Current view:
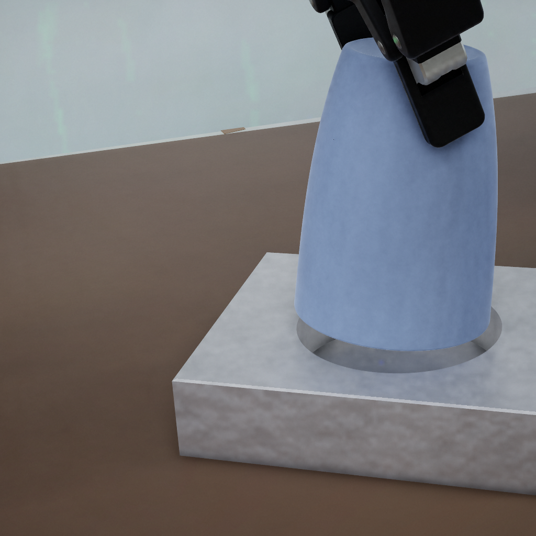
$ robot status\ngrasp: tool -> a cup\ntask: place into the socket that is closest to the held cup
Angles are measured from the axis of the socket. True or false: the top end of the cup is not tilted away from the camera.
False
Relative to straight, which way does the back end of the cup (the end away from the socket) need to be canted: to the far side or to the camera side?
Camera side
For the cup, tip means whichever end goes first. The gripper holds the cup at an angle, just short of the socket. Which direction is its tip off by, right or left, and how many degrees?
Left, 6 degrees
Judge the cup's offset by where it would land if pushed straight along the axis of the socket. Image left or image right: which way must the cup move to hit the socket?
Image right
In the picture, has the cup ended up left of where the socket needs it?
Yes
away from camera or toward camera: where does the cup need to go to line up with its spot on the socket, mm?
toward camera, 2.5 mm
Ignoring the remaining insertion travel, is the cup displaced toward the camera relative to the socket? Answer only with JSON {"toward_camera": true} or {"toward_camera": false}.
{"toward_camera": false}
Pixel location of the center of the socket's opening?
(398, 324)
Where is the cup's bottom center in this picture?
(391, 310)
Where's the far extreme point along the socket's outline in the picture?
(397, 282)
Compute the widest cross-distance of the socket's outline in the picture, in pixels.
205 px
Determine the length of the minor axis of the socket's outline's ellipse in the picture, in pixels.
91 px
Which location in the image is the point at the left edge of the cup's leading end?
(294, 303)
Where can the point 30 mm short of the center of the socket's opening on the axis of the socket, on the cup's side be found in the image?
(397, 255)
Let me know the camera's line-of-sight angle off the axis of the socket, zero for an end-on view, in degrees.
64 degrees
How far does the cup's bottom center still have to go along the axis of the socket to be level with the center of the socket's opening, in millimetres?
4.8 mm
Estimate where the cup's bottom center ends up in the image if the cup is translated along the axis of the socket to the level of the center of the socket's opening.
(391, 321)
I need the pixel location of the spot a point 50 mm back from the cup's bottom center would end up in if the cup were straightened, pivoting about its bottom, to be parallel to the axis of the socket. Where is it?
(388, 193)
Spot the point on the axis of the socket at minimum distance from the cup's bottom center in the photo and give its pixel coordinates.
(398, 313)
